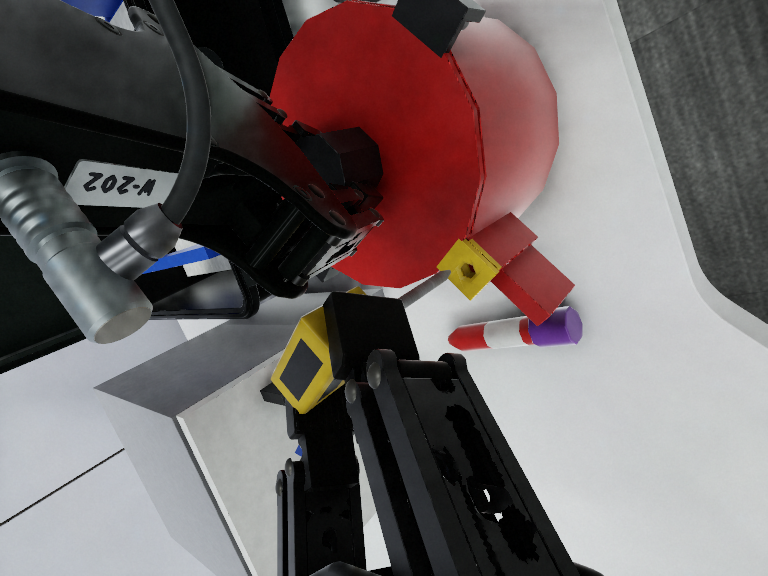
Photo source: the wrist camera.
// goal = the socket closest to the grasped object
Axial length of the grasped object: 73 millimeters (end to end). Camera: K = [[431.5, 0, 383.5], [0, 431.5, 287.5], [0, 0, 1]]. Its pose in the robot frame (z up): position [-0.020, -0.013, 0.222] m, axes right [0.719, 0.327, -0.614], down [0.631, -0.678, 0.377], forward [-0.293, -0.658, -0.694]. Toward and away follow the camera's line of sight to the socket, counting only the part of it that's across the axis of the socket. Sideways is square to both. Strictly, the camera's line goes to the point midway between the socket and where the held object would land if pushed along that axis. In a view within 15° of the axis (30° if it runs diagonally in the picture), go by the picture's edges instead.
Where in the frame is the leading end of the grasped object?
(449,271)
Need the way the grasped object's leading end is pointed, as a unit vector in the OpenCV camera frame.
[0.61, -0.36, 0.71]
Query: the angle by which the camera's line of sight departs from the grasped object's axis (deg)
37
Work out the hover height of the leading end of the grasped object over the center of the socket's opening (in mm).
14.3
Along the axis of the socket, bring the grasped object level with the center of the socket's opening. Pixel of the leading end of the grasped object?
(468,258)
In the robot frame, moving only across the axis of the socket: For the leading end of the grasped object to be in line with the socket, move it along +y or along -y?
-y
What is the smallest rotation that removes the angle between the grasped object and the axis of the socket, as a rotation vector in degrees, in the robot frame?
[1, 0, 0]
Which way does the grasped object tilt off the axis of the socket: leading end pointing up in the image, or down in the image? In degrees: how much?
1° down
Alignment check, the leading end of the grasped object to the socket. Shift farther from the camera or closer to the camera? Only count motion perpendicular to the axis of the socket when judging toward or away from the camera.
farther
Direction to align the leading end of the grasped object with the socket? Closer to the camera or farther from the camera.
farther
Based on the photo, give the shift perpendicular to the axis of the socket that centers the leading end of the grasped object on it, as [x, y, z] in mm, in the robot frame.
[2.1, -5.6, 0.0]
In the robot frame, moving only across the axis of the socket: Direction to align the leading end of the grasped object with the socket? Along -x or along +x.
+x
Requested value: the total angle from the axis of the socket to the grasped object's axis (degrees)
1
